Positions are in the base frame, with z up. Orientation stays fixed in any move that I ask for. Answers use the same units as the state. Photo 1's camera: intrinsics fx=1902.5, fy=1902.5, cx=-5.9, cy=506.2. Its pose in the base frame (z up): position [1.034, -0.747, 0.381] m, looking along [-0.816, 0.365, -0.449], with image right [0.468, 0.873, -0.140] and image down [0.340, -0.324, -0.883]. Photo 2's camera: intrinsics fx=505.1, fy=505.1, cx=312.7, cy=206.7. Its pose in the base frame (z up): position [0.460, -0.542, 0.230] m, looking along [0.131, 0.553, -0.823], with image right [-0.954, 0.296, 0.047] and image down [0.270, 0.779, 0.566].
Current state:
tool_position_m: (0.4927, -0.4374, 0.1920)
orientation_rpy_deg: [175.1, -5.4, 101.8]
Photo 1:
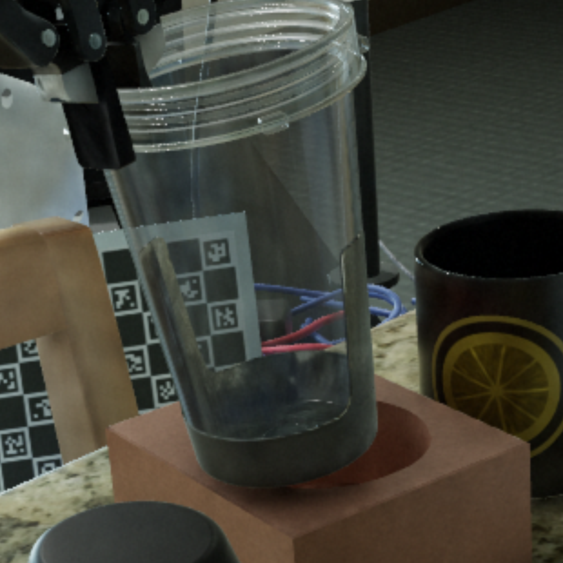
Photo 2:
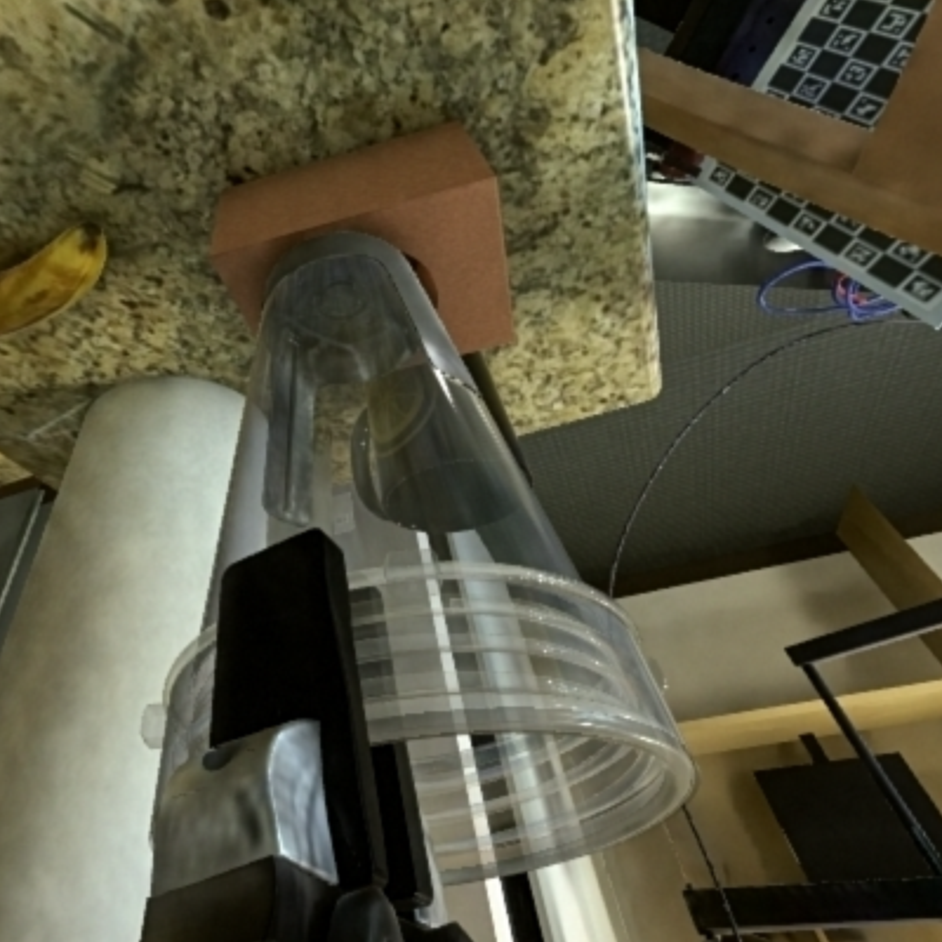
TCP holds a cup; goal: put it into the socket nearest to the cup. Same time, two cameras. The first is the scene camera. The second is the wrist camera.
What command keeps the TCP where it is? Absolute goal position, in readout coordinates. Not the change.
(0.4927, -0.4374, 0.1920)
